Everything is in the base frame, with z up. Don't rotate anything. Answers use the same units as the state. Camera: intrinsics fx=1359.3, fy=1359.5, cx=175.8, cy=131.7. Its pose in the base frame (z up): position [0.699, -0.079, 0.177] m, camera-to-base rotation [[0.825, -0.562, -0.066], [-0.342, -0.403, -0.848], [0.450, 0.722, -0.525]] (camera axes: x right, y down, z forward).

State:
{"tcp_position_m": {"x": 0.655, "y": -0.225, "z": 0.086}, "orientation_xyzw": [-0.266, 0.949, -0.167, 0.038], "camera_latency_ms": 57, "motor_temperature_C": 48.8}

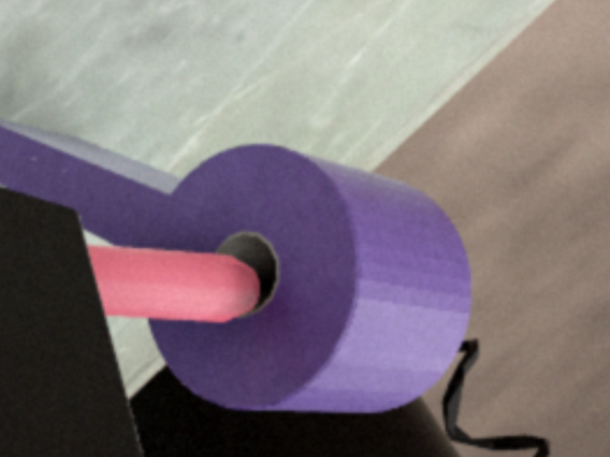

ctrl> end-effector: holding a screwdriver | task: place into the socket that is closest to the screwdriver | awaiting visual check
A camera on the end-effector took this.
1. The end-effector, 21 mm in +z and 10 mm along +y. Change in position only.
{"x": 0.000, "y": 0.010, "z": 0.021}

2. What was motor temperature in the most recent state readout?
48.8 C
